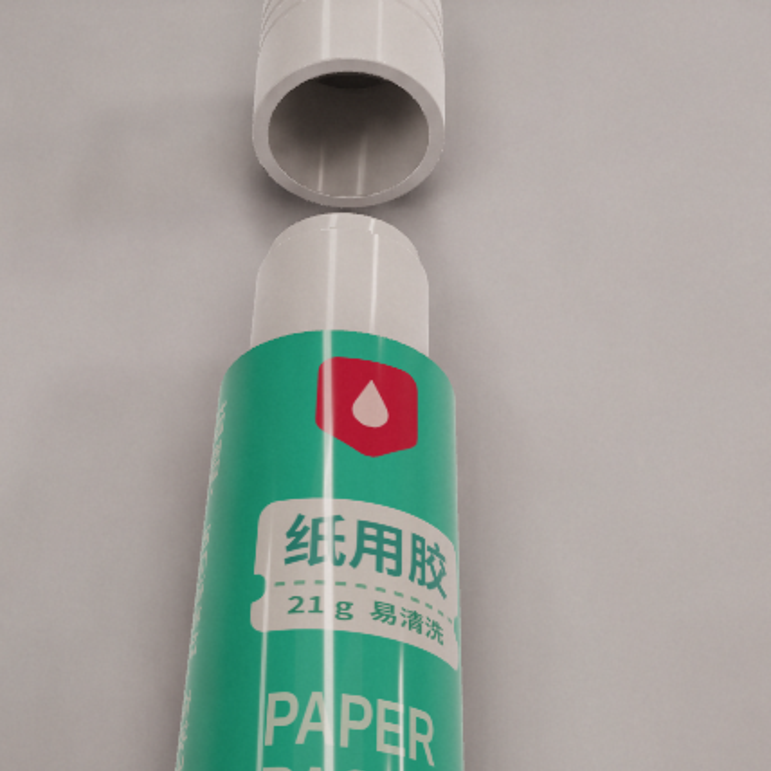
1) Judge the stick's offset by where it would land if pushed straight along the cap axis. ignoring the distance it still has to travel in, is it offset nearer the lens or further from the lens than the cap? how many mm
nearer the lens, 3 mm
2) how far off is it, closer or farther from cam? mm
closer, 3 mm
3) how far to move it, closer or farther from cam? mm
farther, 3 mm
